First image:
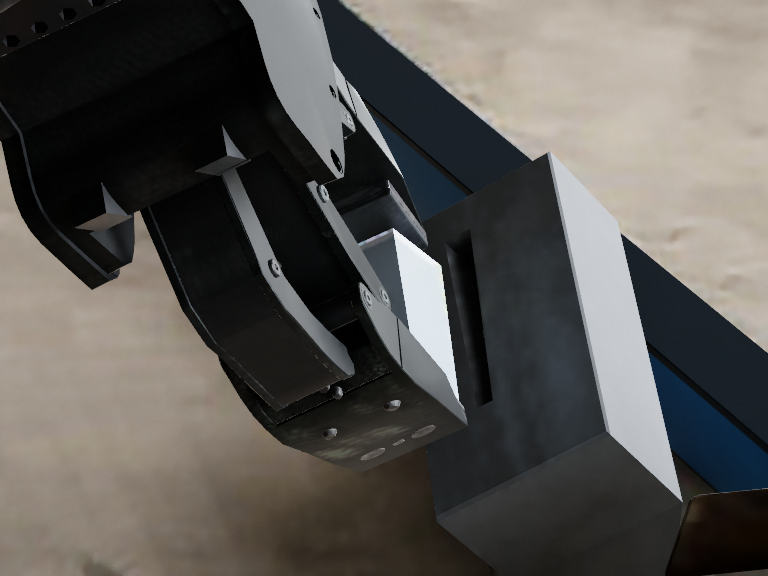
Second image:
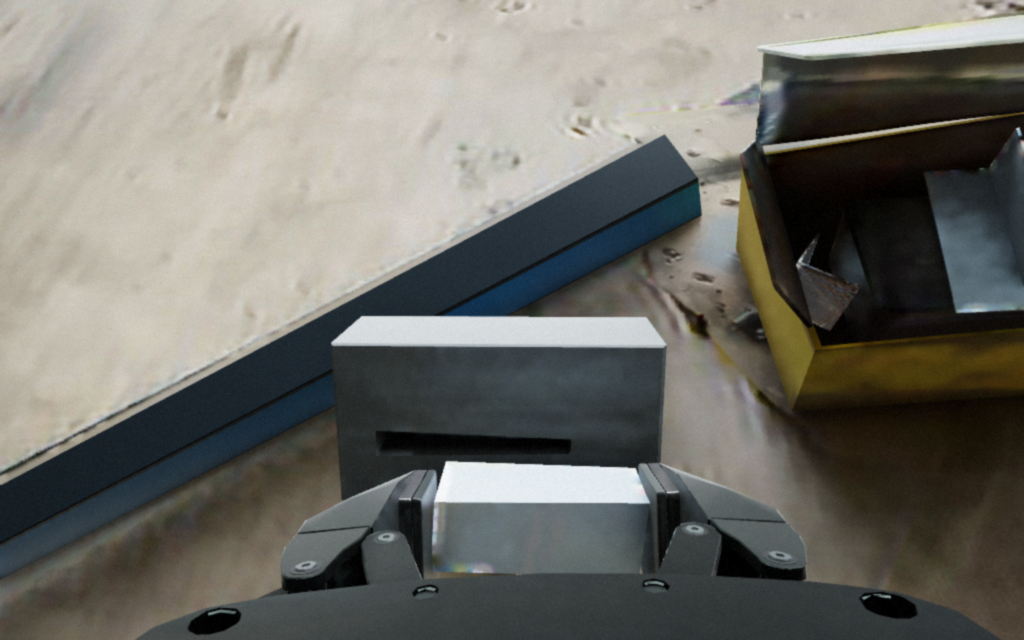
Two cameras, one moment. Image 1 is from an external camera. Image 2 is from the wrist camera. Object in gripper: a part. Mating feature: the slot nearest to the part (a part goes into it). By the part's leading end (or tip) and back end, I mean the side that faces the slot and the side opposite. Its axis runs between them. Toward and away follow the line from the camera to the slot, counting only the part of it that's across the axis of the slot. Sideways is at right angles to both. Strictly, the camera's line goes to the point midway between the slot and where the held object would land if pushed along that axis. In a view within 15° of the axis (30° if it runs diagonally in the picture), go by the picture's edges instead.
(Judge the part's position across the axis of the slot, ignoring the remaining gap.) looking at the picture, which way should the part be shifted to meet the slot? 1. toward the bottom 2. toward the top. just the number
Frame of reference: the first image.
2

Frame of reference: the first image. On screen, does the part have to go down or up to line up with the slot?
Up

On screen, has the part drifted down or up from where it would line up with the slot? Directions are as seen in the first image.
Down

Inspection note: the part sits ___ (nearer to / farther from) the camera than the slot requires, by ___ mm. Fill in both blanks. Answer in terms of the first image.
Nearer to, 16.3 mm

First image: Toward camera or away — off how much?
16.3 mm toward the camera.
